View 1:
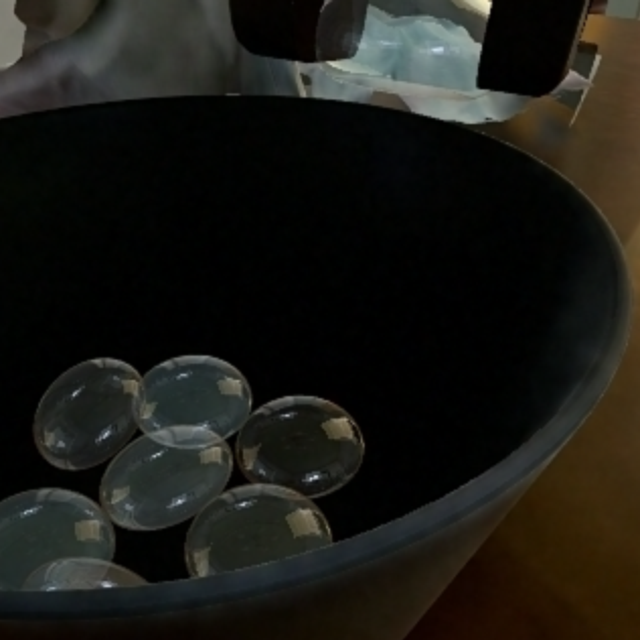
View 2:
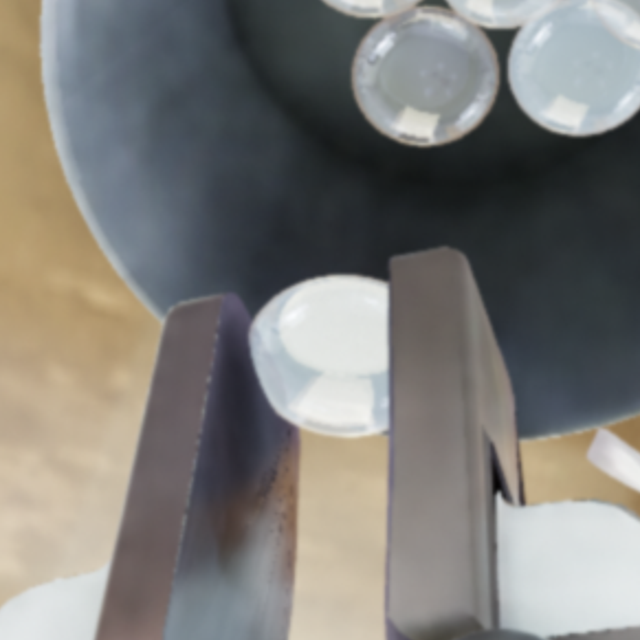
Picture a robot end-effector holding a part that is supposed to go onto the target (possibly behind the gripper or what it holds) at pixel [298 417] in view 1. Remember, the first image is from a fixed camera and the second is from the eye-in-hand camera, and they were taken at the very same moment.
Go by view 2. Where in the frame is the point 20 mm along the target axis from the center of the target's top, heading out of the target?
[429, 167]
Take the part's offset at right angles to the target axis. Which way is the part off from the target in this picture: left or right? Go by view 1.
right
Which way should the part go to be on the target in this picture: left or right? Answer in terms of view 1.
left
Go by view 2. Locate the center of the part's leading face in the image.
[347, 330]
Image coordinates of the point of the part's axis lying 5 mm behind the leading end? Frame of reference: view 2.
[345, 369]
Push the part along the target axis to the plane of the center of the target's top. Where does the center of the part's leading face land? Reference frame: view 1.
[376, 412]
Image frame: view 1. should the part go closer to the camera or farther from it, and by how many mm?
closer to the camera, 1 mm
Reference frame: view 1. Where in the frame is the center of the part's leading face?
[403, 87]
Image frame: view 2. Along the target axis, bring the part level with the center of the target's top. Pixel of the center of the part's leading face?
[360, 145]
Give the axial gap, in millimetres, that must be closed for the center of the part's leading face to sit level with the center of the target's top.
41 mm
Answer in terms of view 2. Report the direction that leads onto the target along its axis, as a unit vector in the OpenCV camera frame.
[0.03, -0.45, 0.89]
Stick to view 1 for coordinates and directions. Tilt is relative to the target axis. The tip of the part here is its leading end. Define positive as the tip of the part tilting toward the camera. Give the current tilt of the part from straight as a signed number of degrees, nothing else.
10
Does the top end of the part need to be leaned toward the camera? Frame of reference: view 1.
Yes
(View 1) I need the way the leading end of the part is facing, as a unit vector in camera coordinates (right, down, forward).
[-0.11, 0.79, 0.60]
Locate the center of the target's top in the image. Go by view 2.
[426, 94]
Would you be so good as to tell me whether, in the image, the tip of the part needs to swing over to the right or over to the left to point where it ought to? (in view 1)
It needs to swing 7° over to the right.
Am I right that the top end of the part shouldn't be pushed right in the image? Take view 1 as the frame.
Yes
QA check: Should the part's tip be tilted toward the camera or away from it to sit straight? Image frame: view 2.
The tip should be tilted 12° away from the camera.
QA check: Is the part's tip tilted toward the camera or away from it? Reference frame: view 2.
The tip is tilted 12° toward the camera.
